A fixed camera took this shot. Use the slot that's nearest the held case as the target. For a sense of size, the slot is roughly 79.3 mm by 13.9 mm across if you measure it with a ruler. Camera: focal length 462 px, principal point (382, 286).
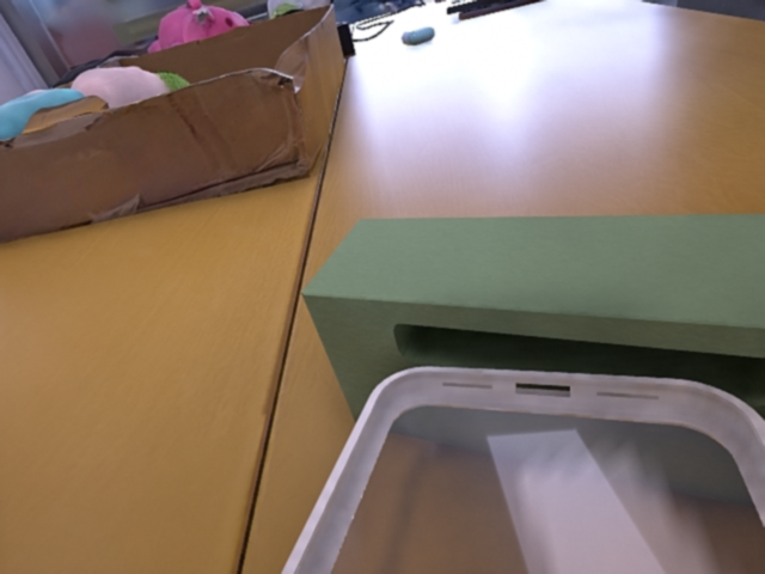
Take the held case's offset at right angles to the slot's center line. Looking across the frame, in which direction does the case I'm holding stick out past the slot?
To the left.
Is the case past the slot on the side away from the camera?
Yes
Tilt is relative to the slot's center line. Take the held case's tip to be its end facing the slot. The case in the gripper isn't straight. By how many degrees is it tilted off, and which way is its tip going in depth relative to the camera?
10.6°, tip away from the camera
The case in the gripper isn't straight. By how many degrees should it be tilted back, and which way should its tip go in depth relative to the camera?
10.6°, tip toward the camera
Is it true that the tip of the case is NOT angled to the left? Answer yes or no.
no
